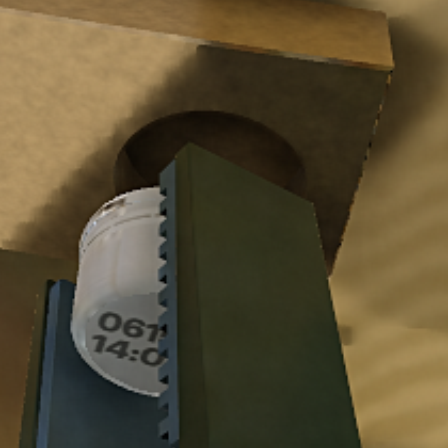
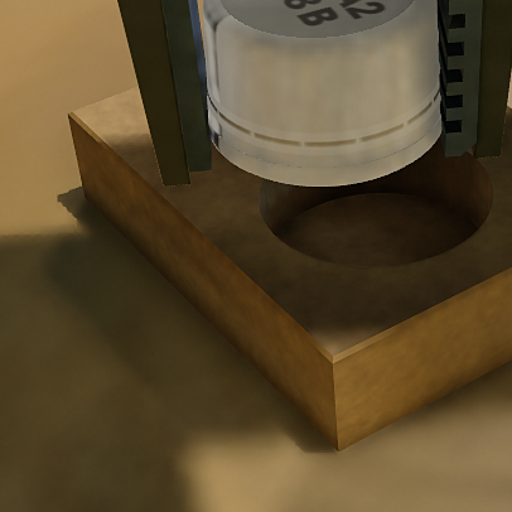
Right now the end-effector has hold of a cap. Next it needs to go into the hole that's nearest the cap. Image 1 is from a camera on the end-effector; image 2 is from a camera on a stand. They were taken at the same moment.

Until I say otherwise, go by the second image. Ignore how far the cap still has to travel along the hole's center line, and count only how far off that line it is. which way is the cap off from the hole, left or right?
left
